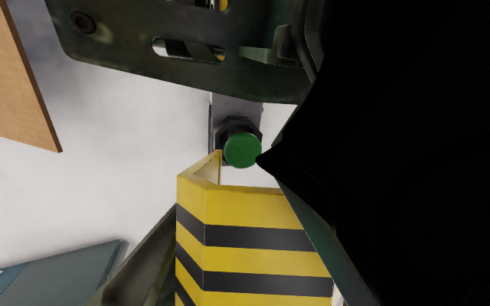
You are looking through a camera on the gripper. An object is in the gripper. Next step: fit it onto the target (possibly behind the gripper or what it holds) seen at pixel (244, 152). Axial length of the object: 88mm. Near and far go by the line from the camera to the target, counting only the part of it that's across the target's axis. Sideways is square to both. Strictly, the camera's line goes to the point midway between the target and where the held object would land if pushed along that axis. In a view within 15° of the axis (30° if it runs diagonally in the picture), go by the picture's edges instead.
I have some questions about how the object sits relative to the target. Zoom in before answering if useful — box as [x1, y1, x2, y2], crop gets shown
[140, 56, 390, 306]
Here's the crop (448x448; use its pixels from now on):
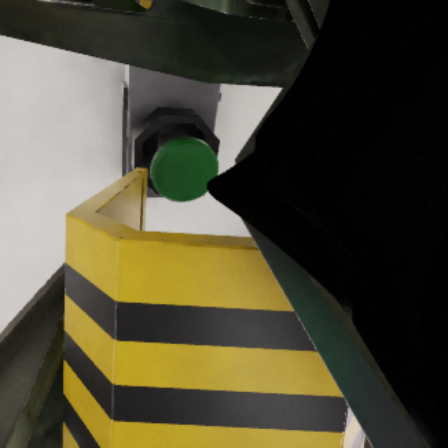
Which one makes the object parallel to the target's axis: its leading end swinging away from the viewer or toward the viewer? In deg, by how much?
23° toward
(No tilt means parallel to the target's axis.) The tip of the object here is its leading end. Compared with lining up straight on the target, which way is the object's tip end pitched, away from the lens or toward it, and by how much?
Away from the lens, 23°
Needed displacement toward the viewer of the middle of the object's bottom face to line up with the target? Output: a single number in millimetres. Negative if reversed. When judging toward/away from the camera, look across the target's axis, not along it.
+17.6
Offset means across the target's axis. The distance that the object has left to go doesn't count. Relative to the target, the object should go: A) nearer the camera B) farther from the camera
A
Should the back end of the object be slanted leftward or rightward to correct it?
It should be slanted rightward.
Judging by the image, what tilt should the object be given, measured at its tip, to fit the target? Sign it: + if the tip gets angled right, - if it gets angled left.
-4°
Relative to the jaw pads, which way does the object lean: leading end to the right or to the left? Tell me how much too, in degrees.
1° left
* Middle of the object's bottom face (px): [201, 228]
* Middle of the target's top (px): [186, 173]
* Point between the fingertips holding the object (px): [207, 254]
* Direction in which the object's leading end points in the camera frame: [0.00, -0.13, 0.99]
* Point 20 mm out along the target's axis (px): [198, 195]
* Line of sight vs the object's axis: 18°
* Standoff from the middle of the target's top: 18.1 mm
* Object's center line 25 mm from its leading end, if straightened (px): [220, 269]
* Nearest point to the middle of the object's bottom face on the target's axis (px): [197, 193]
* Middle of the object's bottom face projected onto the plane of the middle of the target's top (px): [191, 206]
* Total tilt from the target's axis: 23°
